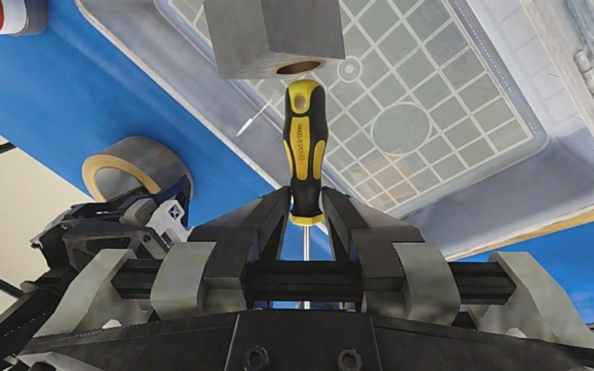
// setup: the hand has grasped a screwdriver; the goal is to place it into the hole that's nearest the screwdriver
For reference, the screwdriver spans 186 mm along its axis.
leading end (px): (305, 79)
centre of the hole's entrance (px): (298, 68)
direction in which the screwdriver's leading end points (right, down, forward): [-0.01, -0.98, -0.21]
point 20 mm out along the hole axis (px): (303, 104)
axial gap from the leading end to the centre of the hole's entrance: 7 mm
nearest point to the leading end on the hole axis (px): (300, 80)
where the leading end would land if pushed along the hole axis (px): (303, 67)
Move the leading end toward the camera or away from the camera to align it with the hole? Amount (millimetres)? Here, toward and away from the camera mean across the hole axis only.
Can't tell exactly from this view: probably between 3 mm toward and 8 mm away. A closer look or another angle would help.
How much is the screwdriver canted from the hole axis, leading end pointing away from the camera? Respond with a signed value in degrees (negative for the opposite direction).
1
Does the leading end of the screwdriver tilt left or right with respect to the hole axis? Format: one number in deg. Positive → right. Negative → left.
9
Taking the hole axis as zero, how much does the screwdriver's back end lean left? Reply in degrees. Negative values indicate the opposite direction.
9
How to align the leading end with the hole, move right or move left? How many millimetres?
left, 3 mm
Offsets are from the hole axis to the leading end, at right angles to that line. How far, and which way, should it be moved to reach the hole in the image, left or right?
3 mm left
